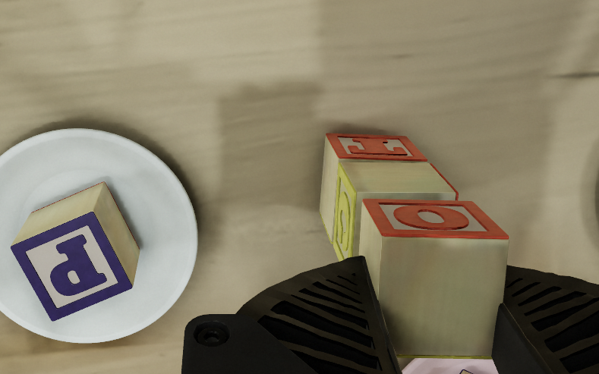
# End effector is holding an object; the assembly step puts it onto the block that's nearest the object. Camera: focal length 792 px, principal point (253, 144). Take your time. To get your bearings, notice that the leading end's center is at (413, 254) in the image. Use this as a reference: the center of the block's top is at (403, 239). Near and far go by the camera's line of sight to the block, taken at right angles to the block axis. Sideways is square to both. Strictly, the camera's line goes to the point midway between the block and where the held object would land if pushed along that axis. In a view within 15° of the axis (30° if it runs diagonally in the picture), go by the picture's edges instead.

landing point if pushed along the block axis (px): (396, 227)
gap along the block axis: 19 mm
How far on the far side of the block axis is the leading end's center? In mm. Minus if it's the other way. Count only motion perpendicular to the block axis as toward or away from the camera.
-4
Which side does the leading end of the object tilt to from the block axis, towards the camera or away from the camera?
away
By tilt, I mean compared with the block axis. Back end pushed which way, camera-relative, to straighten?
Away from the camera.
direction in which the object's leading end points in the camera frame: [-0.02, -0.21, 0.98]
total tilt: 4°
